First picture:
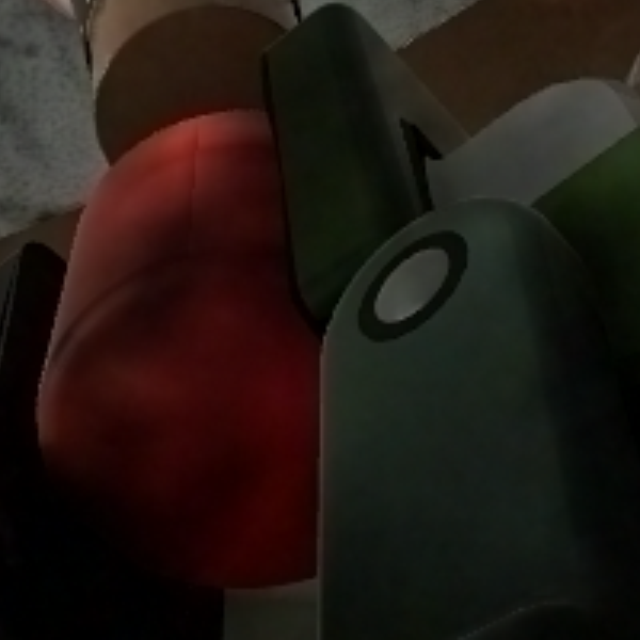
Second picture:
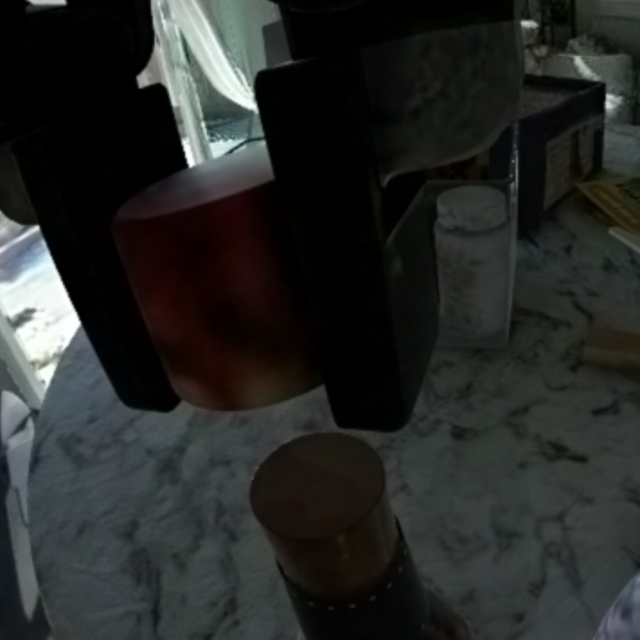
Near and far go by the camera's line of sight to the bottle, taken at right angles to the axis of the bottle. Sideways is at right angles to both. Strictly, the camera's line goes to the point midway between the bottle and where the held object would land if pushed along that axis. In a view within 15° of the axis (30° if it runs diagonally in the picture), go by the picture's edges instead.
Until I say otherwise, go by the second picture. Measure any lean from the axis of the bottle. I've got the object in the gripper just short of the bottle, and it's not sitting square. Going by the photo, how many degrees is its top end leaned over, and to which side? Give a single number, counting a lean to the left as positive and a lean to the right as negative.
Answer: 1.9°
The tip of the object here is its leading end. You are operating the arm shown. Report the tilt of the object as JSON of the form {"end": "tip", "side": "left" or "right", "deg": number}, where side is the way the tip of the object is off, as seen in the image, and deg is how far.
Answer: {"end": "tip", "side": "right", "deg": 1.9}
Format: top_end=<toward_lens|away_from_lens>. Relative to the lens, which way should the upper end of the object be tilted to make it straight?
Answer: top_end=toward_lens
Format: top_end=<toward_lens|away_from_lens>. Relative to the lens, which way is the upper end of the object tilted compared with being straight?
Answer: top_end=away_from_lens
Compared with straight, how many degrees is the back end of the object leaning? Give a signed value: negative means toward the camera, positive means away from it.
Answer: +4.4°
